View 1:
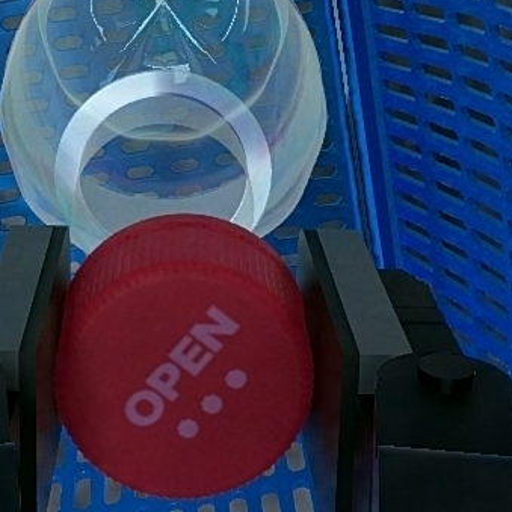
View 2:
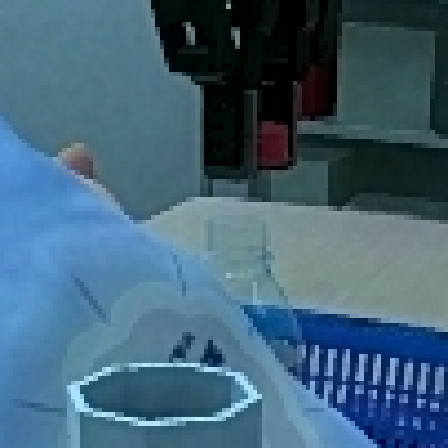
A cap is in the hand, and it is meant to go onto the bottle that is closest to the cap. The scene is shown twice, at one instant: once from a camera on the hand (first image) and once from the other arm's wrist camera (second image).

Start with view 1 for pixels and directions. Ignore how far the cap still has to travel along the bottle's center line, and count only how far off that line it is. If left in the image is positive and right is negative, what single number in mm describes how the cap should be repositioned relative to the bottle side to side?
+2 mm
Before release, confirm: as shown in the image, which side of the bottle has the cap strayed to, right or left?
Right
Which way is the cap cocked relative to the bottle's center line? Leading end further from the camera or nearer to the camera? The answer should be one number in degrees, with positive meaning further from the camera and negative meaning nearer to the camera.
0
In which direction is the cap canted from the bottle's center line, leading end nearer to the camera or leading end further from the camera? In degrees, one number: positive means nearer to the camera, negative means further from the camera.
0
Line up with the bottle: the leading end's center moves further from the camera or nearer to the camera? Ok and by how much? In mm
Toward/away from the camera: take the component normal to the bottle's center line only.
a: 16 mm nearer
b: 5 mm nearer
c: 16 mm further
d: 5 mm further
b
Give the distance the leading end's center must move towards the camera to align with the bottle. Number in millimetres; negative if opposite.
5
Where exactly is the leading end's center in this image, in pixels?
[183, 328]
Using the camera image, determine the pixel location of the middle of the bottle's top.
[163, 177]
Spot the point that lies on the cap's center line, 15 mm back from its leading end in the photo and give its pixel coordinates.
[184, 388]
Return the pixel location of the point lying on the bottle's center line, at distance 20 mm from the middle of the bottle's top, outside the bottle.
[163, 224]
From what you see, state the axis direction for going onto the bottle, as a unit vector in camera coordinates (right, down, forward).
[-0.04, -0.24, 0.97]
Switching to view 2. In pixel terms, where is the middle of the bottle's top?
[236, 254]
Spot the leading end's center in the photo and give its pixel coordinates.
[253, 160]
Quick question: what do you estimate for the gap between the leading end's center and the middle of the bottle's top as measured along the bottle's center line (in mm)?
41 mm
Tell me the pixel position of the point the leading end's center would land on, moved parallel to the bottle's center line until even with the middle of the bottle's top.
[250, 254]
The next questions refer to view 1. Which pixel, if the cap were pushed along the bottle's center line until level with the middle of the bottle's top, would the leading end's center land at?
[179, 210]
